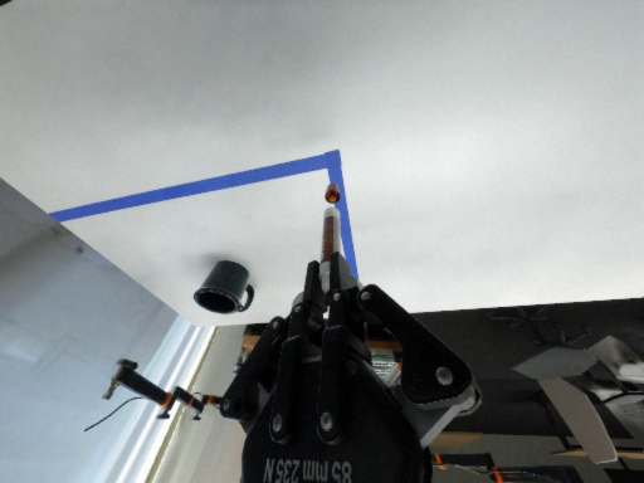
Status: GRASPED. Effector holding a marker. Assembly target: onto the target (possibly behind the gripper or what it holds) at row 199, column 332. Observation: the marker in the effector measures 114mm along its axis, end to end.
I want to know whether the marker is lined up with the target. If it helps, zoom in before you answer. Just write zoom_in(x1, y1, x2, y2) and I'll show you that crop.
zoom_in(260, 140, 390, 270)
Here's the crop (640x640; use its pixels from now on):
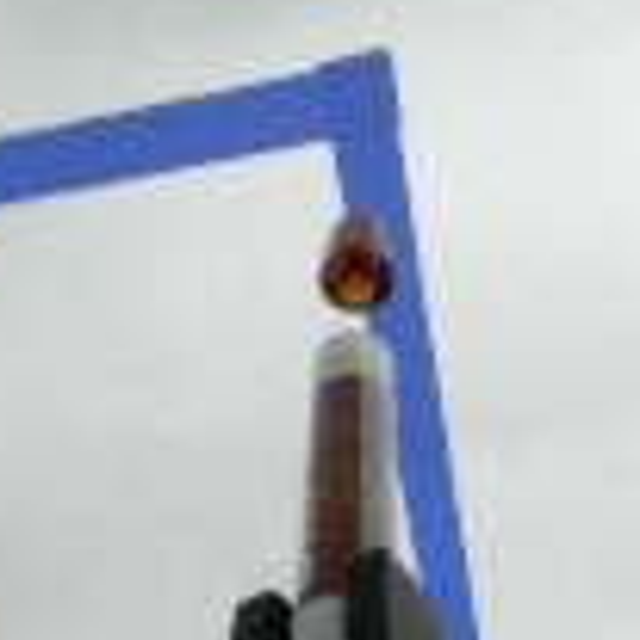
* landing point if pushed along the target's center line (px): (355, 298)
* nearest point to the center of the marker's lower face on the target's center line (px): (355, 355)

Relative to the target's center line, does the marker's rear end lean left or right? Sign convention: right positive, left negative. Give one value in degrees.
0

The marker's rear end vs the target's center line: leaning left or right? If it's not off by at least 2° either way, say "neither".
neither
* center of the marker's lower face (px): (353, 362)
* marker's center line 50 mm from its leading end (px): (349, 506)
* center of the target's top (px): (356, 291)

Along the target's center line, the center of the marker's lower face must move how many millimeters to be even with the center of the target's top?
Unclear at this size: roughly 23 to 50 mm. A closer look would settle it.
